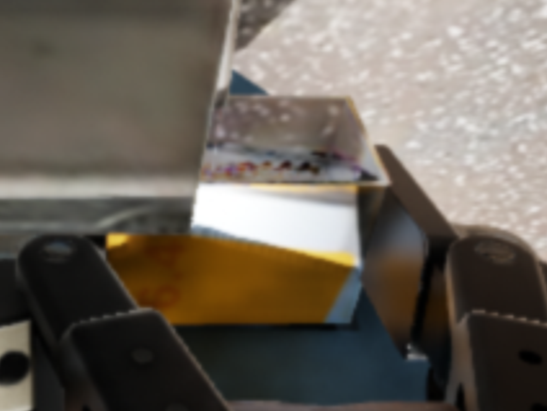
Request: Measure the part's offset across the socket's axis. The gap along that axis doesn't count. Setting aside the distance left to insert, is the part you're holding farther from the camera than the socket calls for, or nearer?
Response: Nearer
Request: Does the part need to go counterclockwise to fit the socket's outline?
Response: No
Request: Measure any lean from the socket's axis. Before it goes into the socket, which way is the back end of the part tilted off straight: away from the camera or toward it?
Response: The back end is tilted 3° away from the camera.
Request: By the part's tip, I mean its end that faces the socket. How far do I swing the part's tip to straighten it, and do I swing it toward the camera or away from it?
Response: 3°, away from the camera
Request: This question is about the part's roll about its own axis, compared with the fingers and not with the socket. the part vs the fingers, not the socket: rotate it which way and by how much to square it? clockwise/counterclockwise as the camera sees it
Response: clockwise, 2°
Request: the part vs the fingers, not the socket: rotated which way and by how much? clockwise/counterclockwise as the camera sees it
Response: counterclockwise, 2°
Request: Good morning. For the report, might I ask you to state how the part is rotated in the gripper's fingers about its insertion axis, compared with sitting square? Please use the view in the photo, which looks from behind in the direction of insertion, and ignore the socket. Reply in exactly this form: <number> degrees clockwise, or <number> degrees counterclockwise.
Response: 2 degrees counterclockwise
